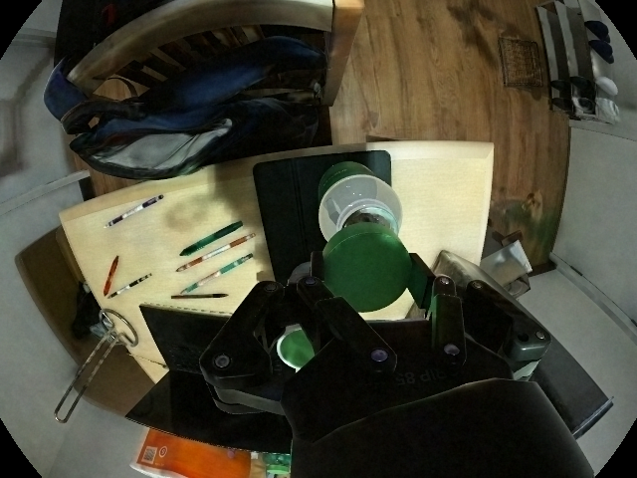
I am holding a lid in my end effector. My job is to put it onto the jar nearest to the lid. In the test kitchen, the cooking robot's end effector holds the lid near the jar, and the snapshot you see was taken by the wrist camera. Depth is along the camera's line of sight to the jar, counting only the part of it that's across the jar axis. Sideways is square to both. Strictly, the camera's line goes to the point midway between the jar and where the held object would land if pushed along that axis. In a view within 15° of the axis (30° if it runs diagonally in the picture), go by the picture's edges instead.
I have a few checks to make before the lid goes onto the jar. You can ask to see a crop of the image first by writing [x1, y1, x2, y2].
[260, 170, 420, 330]
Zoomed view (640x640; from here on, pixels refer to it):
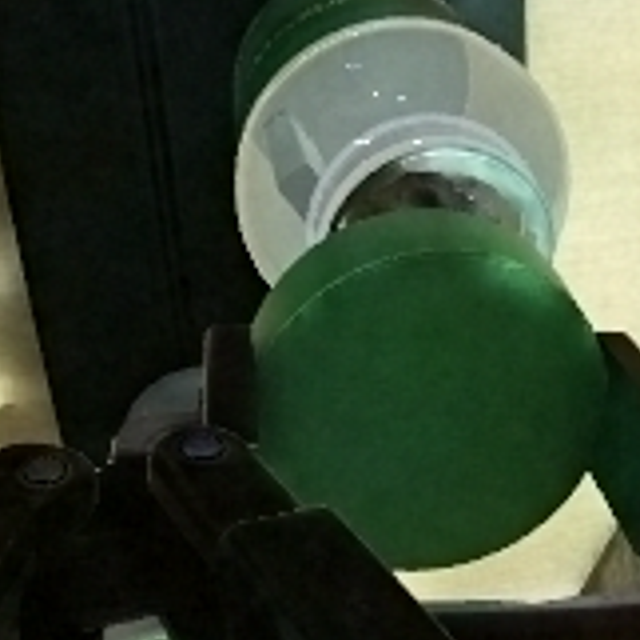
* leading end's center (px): (415, 373)
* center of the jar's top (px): (441, 262)
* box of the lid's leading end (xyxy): [243, 207, 580, 516]
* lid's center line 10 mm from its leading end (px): (425, 401)
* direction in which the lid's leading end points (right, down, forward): [0.01, -0.37, 0.93]
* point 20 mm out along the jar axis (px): (462, 307)
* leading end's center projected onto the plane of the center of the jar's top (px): (387, 291)
